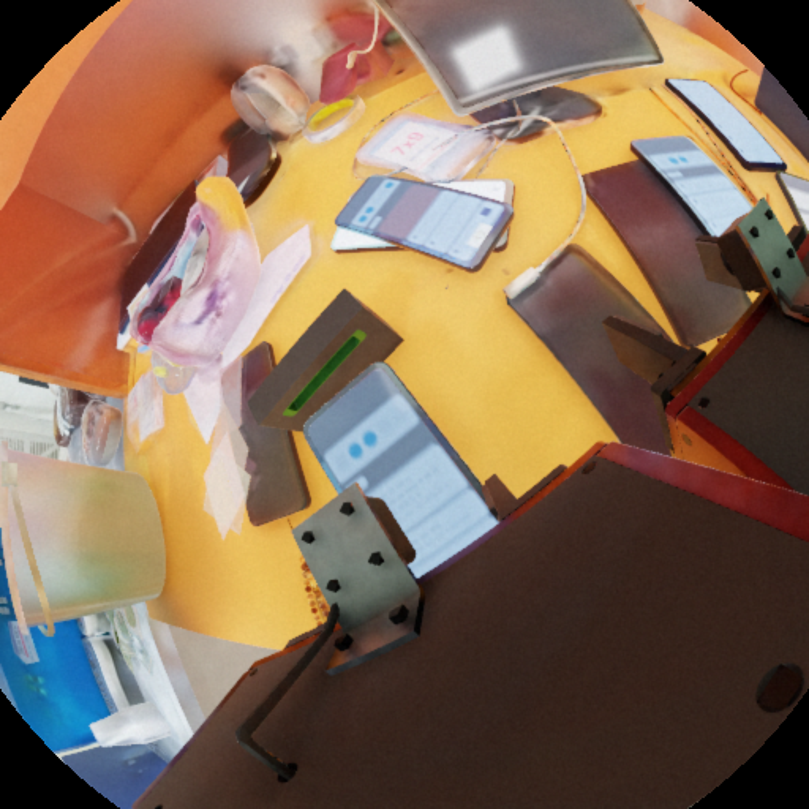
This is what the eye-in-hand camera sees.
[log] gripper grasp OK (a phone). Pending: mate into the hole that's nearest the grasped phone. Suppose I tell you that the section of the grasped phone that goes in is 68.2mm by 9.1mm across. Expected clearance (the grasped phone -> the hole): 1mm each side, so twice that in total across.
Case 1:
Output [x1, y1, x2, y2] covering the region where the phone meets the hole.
[140, 250, 510, 620]
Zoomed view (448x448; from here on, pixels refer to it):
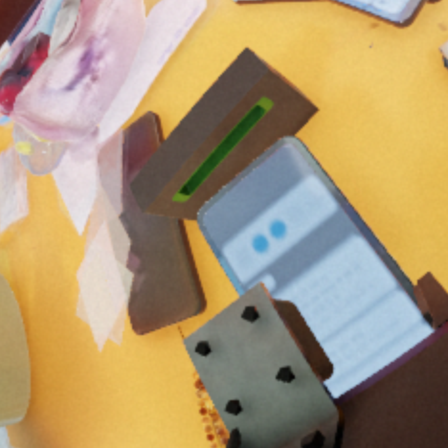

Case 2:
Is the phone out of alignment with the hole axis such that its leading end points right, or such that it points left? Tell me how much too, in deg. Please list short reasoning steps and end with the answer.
Leading end at (242, 174)
50 mm back along its center line: (297, 255)
If it were straight, that would be at (300, 251)
The difference has a component of 4.7 px left
At about 2.2 px/mm, that's 4.7 / 2.2 = 2.1 mm
Its rear end leans asin(2.1 / 50) = 2° that way, so its leading end points right
So: right, 2 deg

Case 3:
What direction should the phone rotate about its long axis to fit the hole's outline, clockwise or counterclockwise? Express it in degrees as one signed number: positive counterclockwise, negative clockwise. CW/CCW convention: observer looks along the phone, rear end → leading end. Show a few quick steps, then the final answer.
Across its leading end, its midline runs from (200, 211) to (288, 135)
Matched to the hole, that would run from (204, 212) to (285, 133)
So it's rolled about 6° clockwise
So: 6

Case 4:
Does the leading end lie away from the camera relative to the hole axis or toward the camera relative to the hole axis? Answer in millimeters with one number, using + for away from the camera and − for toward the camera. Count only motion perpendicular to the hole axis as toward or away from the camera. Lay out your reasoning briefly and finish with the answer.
Leading end at (242, 174), hole at (220, 152)
Gap along the axis ≈ 30.3 mm
Pushed straight in, it lands at (214, 135)
Its miss has a component of 17.3 px toward the camera
Scale that way ≈ 1.06 px/mm
Offset = 17.3 / 1.06 = 16.3 mm
So: -16.3

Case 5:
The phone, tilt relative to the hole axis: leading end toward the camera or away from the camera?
toward

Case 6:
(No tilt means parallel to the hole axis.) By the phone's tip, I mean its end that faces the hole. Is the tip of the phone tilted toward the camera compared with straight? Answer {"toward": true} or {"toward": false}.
{"toward": true}

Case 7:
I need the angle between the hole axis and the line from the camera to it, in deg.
55 deg

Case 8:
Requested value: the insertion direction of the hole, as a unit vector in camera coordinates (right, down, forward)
[-0.59, -0.71, 0.39]
